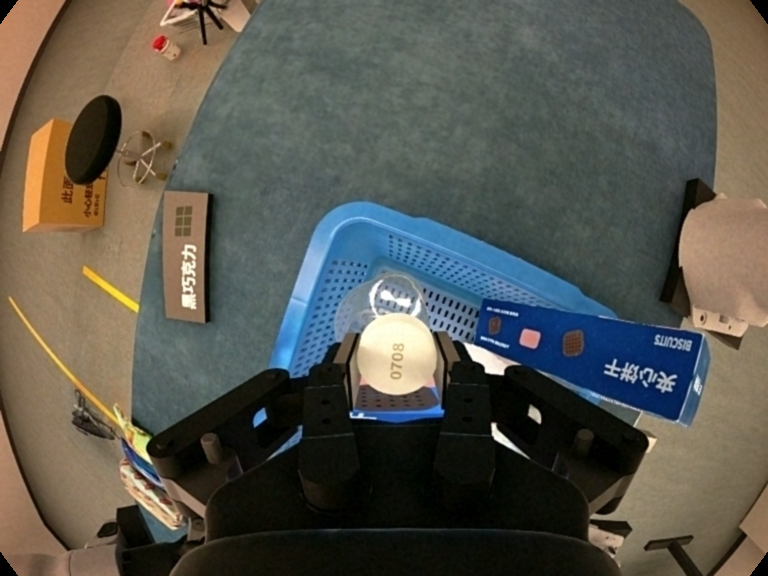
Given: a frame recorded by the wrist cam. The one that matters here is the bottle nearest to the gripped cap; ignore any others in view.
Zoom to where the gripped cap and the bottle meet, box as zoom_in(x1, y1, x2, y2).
zoom_in(300, 220, 500, 420)
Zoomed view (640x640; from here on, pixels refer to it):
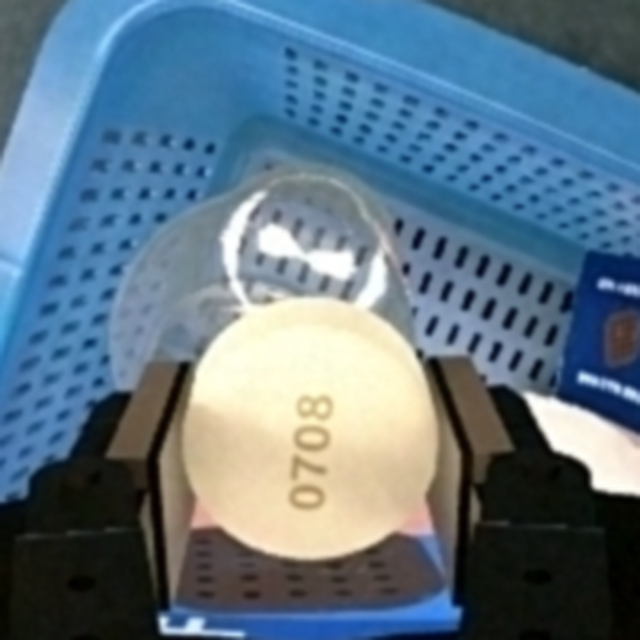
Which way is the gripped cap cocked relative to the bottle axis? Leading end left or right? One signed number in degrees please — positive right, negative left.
-6.6
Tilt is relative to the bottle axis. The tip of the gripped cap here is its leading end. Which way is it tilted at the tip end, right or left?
left
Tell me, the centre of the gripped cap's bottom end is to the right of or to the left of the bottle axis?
Right
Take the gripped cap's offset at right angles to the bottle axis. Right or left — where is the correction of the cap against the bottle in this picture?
Left
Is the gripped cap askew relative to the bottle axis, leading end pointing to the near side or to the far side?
Near side
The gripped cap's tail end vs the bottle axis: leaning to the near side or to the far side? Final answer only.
Far side
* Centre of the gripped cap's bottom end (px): (309, 405)
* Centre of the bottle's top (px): (237, 394)
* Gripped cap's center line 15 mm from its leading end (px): (310, 449)
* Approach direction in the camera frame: [0.11, -0.10, 0.99]
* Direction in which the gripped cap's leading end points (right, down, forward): [0.03, -0.23, 0.97]
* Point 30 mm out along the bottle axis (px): (206, 454)
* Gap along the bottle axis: 5.2 mm
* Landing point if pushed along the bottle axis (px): (312, 396)
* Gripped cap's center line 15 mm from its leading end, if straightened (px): (302, 435)
